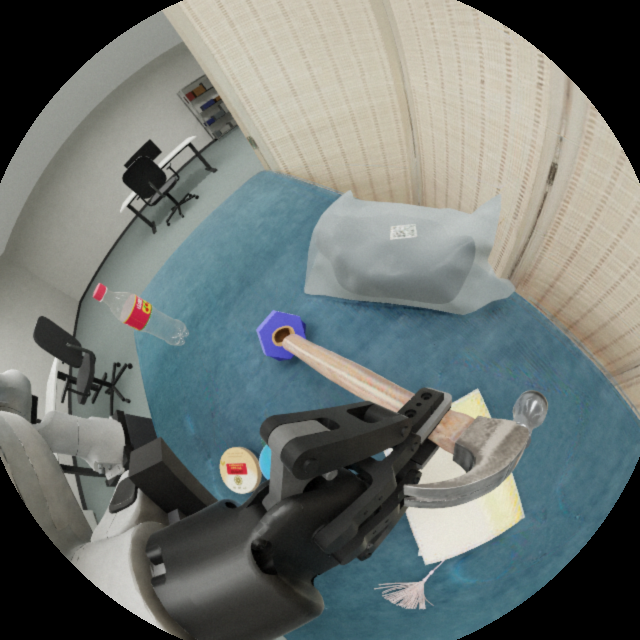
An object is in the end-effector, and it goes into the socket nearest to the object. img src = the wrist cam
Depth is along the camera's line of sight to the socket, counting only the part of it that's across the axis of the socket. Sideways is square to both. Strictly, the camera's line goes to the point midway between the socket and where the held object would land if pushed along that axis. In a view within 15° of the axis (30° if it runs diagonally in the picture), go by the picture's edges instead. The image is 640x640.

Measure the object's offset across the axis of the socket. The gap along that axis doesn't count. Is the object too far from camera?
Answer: Yes
